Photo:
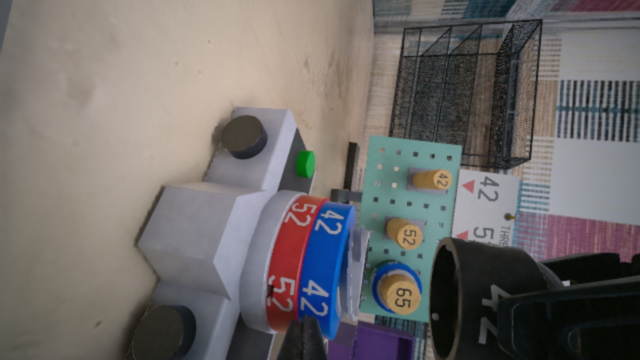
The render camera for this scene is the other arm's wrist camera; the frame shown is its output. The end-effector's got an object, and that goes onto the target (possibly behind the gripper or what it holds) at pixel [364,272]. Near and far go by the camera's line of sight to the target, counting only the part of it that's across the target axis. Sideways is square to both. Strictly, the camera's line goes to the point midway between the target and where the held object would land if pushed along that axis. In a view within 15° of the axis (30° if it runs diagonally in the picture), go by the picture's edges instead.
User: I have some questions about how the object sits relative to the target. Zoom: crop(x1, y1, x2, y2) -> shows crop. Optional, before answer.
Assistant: crop(300, 130, 530, 360)
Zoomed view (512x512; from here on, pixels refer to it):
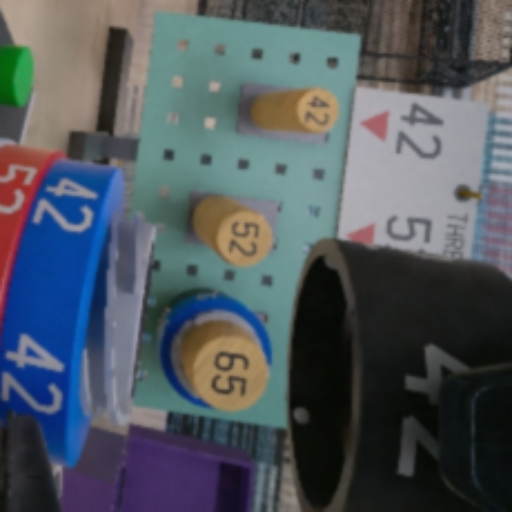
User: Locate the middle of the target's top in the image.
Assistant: [143, 316]
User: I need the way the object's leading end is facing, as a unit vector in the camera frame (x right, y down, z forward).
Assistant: [-0.97, -0.12, 0.23]
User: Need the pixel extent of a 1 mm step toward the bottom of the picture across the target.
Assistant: 5.0
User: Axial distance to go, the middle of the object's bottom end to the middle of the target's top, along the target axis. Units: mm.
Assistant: 32.2 mm
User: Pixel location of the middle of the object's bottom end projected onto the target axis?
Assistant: [309, 351]
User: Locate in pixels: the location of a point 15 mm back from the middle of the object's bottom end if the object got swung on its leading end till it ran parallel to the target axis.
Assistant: [404, 392]
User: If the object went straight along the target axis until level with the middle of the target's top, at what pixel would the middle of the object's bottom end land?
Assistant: [140, 334]
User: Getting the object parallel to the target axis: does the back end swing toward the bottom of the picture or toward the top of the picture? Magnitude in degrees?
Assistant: down, 1°
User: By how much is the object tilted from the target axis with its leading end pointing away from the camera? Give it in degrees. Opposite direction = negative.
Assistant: -1
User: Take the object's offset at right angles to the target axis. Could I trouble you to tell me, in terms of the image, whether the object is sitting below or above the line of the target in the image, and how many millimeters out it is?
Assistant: Below, 3.6 mm
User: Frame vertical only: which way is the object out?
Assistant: Toward the bottom
